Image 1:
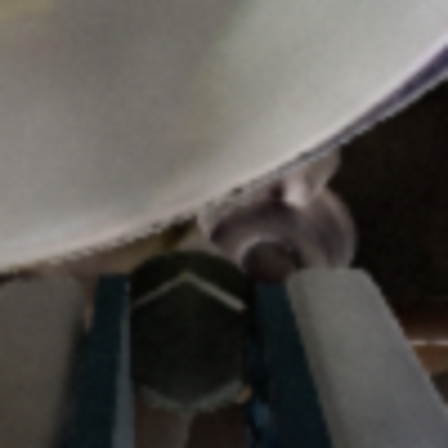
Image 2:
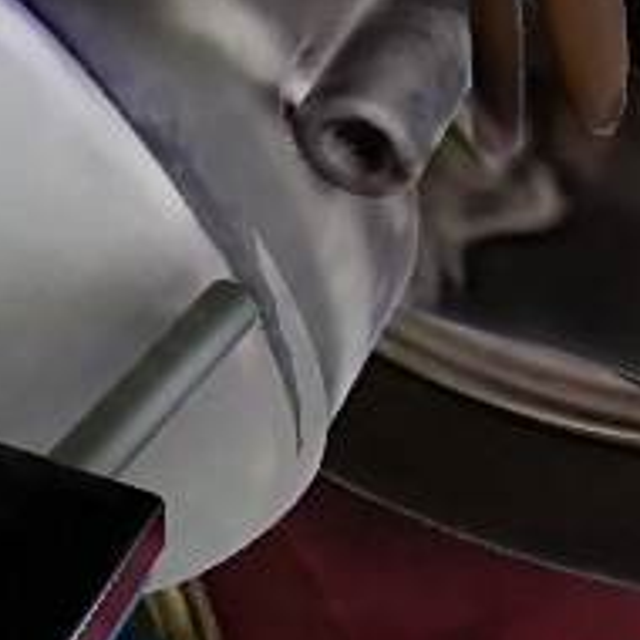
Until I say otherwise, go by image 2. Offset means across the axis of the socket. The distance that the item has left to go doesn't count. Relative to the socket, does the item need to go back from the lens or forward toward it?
Forward toward the lens, 4 mm.
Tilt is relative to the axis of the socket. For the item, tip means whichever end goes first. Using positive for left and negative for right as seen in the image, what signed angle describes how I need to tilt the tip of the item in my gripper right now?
6°
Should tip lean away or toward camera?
toward
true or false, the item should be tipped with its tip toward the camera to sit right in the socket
true
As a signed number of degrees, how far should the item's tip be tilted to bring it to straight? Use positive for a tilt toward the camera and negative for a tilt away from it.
+9°
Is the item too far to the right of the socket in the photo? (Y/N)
N
